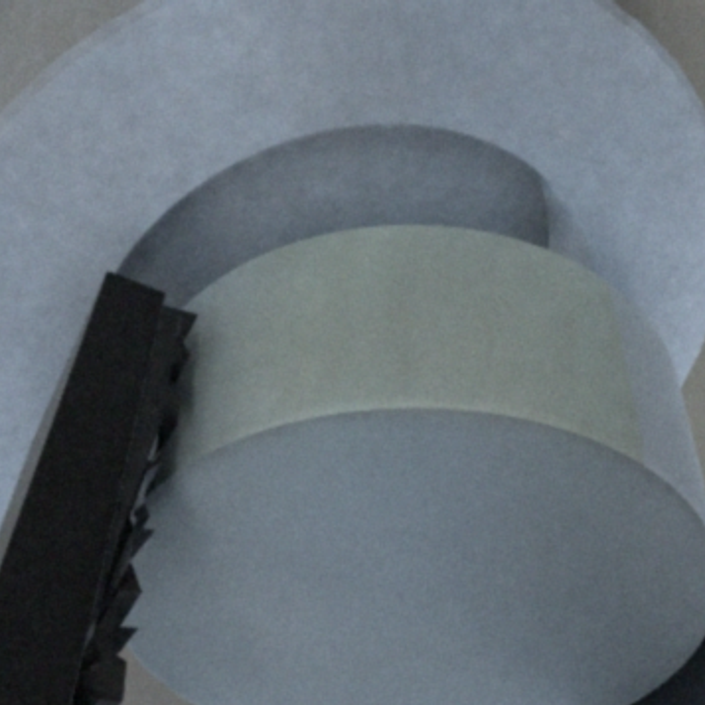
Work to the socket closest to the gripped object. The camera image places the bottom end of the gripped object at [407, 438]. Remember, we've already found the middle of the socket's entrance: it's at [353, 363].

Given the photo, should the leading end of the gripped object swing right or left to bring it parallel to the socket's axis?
Left

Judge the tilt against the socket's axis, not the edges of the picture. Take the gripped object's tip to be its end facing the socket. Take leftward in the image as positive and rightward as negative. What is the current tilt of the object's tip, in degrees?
-17°

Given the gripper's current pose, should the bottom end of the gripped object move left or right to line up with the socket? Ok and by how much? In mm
Left, 2.6 mm

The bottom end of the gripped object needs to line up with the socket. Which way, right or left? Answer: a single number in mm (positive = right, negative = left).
-2.6

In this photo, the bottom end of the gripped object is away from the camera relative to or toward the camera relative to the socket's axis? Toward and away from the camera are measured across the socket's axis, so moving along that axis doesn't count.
Away

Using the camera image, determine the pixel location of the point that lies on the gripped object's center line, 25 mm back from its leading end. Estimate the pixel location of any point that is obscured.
[409, 603]

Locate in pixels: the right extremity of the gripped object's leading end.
[678, 385]

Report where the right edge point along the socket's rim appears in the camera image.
[592, 260]

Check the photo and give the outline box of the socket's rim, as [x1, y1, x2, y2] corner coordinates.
[84, 124, 593, 543]

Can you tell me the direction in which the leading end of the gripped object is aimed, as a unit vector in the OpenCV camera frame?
[0.01, -0.69, 0.73]

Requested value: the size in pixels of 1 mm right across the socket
7.3

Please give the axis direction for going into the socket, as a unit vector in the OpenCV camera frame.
[-0.27, -0.61, 0.74]

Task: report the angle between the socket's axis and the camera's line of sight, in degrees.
42°

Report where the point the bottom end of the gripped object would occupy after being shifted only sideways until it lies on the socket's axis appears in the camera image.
[380, 426]

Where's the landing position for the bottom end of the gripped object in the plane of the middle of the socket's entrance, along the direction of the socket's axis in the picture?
[379, 375]
